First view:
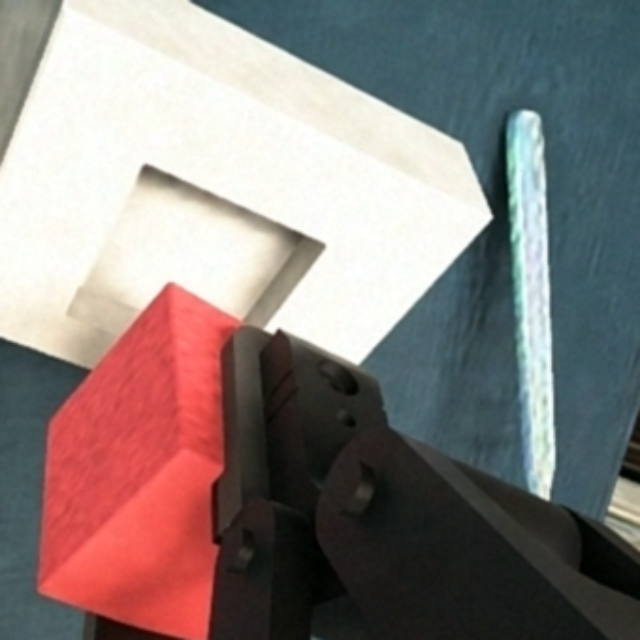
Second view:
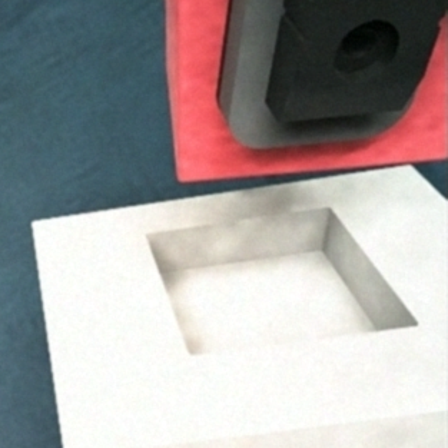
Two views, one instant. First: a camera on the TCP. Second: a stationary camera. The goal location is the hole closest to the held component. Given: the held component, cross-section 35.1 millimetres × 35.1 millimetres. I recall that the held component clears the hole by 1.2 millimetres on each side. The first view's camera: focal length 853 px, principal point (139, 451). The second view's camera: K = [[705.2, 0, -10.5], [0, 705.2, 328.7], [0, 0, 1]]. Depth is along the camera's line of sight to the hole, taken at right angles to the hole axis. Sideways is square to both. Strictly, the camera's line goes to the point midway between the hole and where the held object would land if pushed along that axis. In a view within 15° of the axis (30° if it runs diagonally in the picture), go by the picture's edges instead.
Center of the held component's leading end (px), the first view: (191, 400)
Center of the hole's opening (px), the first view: (190, 281)
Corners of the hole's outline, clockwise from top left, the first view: (143, 162), (328, 244), (227, 377), (64, 315)
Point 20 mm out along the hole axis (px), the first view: (190, 351)
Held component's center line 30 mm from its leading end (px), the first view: (206, 542)
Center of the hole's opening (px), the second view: (266, 274)
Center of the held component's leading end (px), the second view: (287, 110)
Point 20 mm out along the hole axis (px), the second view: (278, 179)
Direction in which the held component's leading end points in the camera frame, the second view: [0.19, 0.70, 0.69]
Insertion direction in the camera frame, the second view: [0.15, 0.75, 0.65]
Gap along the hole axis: 32.4 mm
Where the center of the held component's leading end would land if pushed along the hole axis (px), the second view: (267, 275)
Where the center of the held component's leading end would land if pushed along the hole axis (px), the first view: (191, 280)
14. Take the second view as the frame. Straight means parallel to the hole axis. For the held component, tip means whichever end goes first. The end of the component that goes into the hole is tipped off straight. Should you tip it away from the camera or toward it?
toward
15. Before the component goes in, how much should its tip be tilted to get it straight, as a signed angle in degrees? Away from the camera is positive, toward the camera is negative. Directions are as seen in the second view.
-4.4°
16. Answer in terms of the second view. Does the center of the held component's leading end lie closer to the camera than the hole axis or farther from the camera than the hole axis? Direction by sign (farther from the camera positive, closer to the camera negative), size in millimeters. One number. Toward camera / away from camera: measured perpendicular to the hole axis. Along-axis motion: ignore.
-0.3
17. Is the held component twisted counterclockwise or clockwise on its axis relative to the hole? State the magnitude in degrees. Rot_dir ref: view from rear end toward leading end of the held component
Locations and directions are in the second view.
Clockwise, 9.8°
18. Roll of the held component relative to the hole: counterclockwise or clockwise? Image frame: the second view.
Clockwise
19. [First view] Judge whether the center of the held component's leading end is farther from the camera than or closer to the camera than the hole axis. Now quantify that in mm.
Closer, 0.3 mm
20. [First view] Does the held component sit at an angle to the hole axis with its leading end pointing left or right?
Left
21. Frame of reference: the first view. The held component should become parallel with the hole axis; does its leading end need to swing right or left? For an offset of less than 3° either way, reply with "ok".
Right
